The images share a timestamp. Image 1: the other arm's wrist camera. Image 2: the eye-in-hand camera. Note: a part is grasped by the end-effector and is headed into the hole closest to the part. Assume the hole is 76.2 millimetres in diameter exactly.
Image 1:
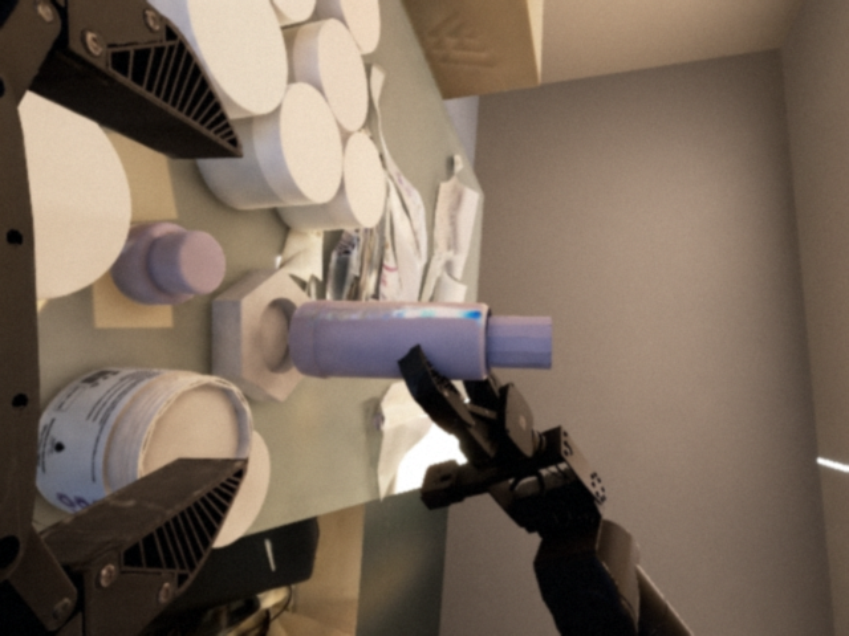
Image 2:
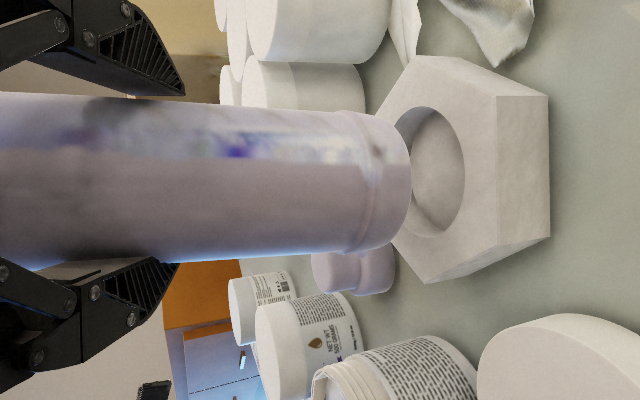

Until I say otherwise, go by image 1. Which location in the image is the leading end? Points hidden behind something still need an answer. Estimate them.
(305, 338)

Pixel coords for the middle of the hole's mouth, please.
(282, 335)

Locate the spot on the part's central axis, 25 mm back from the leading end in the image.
(328, 338)

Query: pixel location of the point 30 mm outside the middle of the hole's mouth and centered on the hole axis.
(308, 336)

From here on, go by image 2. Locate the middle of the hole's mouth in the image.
(418, 172)

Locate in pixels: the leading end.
(376, 182)

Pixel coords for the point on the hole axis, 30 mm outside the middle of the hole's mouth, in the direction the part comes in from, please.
(373, 176)

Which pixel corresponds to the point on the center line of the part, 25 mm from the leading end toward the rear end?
(336, 182)

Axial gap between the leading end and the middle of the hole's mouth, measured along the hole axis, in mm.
28.8 mm

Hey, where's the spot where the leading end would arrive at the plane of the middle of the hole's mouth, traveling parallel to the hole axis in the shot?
(419, 178)

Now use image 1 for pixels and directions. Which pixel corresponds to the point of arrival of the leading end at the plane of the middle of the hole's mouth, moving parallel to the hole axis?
(280, 337)

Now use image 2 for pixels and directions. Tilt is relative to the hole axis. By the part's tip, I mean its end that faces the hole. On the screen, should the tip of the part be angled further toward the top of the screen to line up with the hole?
Yes

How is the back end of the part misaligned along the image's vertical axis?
Tilted up

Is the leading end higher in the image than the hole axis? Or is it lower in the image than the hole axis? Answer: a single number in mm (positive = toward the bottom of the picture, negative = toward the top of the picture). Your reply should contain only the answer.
3.5

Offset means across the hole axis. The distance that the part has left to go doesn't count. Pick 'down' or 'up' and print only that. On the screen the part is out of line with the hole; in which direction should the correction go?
up

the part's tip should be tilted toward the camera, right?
yes

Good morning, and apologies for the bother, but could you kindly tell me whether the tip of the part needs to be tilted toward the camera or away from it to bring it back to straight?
Toward
